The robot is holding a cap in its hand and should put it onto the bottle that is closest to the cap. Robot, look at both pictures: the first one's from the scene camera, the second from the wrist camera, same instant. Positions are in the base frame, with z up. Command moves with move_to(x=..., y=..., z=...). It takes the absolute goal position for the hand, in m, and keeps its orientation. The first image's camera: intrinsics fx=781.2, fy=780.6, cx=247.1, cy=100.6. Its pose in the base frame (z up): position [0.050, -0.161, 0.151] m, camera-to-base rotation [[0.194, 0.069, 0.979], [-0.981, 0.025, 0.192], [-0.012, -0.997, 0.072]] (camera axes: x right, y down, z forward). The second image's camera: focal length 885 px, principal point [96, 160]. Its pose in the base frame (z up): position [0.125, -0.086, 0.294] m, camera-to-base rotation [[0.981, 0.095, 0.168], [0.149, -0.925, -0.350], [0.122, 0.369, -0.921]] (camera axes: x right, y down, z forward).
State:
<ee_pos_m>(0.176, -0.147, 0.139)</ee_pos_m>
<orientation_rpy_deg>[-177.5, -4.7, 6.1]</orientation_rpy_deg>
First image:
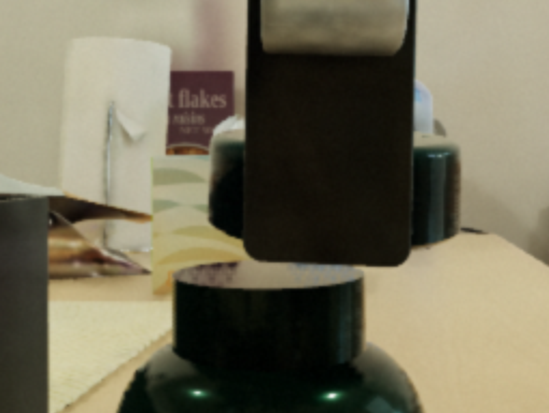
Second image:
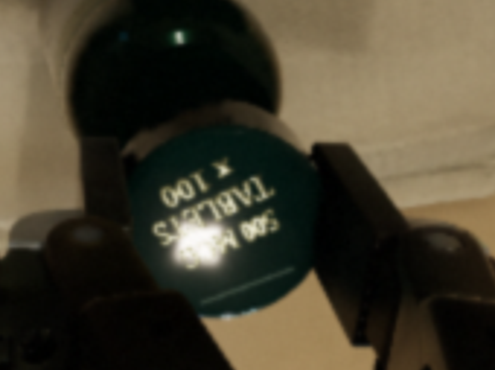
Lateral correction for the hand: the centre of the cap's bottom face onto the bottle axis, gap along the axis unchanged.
move_to(x=0.173, y=-0.137, z=0.139)
